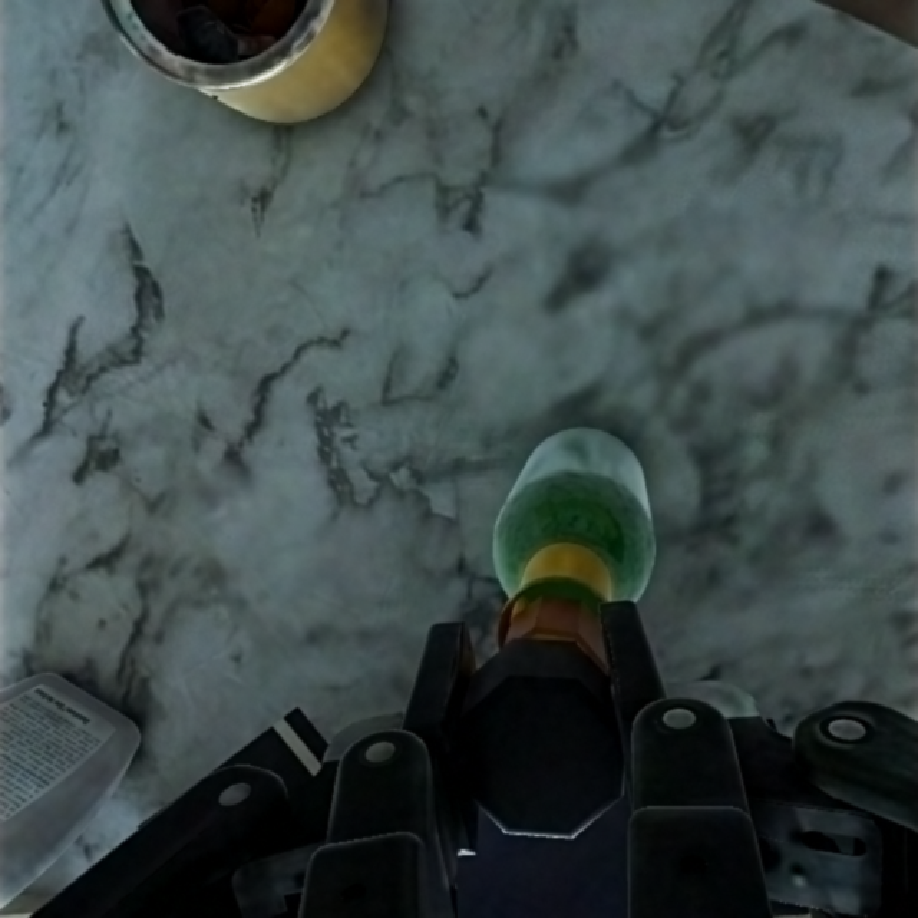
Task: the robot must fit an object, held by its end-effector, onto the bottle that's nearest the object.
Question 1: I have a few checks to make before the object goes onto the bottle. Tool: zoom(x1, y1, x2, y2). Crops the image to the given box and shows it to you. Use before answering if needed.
zoom(420, 540, 710, 830)
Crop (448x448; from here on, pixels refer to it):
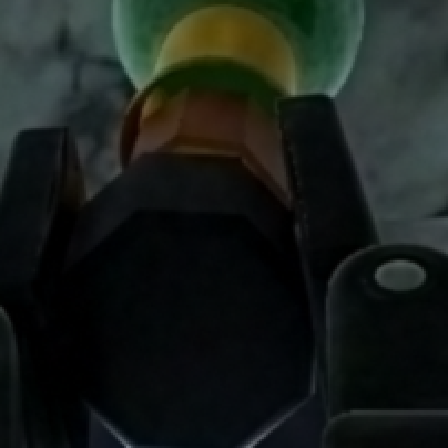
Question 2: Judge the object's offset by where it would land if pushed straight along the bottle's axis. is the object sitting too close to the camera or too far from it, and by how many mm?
too close to the camera, 3 mm
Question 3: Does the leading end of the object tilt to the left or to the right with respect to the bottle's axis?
Left
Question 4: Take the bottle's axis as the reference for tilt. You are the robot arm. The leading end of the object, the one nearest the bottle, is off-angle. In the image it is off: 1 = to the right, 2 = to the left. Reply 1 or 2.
2
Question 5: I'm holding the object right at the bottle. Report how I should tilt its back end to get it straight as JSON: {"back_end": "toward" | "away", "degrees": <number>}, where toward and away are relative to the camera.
{"back_end": "away", "degrees": 6}
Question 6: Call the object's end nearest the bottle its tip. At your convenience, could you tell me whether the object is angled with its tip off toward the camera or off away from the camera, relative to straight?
Away
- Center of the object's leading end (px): (187, 255)
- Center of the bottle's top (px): (203, 213)
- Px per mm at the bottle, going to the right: 7.9
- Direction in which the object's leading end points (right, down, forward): [0.10, -0.10, 0.99]
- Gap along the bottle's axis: 18 mm
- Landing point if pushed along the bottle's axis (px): (199, 189)
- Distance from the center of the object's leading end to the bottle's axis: 3 mm
